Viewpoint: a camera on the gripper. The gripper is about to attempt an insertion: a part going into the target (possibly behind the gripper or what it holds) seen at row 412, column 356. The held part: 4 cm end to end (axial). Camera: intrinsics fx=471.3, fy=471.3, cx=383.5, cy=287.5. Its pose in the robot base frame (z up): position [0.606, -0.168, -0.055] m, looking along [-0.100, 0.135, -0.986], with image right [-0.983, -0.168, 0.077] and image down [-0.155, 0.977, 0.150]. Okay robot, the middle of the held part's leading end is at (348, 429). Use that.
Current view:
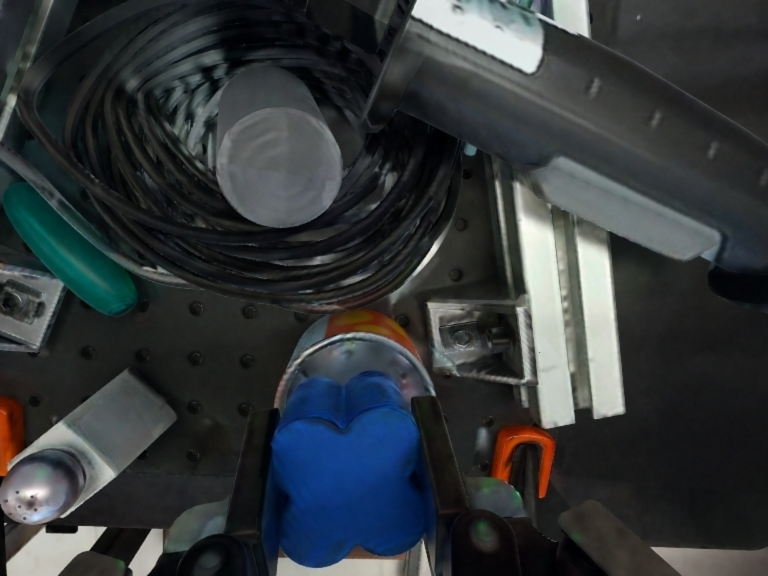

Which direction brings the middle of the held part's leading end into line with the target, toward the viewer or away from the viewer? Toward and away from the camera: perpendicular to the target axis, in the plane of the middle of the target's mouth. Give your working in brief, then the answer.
Leading end at (348, 429), target at (356, 412)
Gap along the axis ≈ 33.7 mm
Pushed straight in, it lands at (348, 391)
Its miss has a component of 21.0 px toward the viewer
Scale that way ≈ 2.42 px/mm
Offset = 21.0 / 2.42 = 8.7 mm
Answer: Away
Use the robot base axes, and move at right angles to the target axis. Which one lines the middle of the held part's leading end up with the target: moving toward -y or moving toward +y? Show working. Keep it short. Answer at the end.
Move to the right ≈ 2.9 mm, along [-0.98, -0.18, 0.00]
Move away from the viewer ≈ 8.7 mm, along [-0.18, 0.98, 0.00]
y: 2.9 × -0.18 + 8.7 × 0.98 = 8.0 mm
Answer: +y
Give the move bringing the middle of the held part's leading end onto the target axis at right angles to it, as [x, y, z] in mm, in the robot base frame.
[-4.5, 8.0, 0.0]
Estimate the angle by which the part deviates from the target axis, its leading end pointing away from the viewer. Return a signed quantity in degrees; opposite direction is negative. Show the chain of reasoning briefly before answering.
If it were straight, the part would be seen about 25° from end-on
It's seen about 19° from end-on
Its back end leans 25 - 19 = 6° toward the viewer, so its leading end points away from the viewer
Answer: 6
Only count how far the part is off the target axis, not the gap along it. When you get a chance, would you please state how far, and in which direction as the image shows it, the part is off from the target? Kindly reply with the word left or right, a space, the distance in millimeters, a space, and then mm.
left 2.9 mm
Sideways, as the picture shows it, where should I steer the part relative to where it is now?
Further right
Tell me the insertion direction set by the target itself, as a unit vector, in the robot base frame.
[0.00, 0.00, -1.00]
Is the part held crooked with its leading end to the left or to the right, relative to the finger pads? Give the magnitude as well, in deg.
0°
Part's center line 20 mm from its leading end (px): (349, 454)
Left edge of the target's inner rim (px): (282, 415)
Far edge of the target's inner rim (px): (358, 479)
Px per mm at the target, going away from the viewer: 2.4
